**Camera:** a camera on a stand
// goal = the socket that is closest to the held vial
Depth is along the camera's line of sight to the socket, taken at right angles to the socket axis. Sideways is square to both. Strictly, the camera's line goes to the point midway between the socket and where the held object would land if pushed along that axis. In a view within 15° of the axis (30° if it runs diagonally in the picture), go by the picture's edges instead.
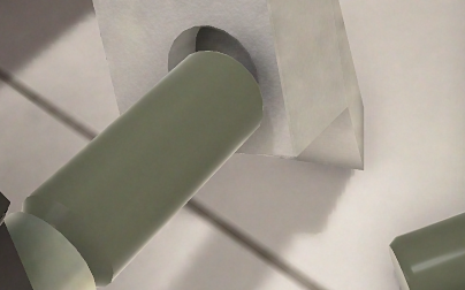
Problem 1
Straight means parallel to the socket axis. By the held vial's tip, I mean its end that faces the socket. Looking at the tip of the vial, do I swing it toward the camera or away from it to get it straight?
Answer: Away
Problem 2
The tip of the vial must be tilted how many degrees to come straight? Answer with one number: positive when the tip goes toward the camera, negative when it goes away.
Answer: -14°
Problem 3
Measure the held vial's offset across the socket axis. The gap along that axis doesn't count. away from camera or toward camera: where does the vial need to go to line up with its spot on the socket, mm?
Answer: away from camera, 3.9 mm
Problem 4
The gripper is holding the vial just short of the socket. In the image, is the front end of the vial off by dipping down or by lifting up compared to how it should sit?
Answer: up
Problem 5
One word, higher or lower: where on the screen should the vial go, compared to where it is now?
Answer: higher
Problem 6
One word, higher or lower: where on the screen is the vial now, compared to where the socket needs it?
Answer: lower
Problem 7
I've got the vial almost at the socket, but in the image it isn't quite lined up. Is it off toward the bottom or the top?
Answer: bottom
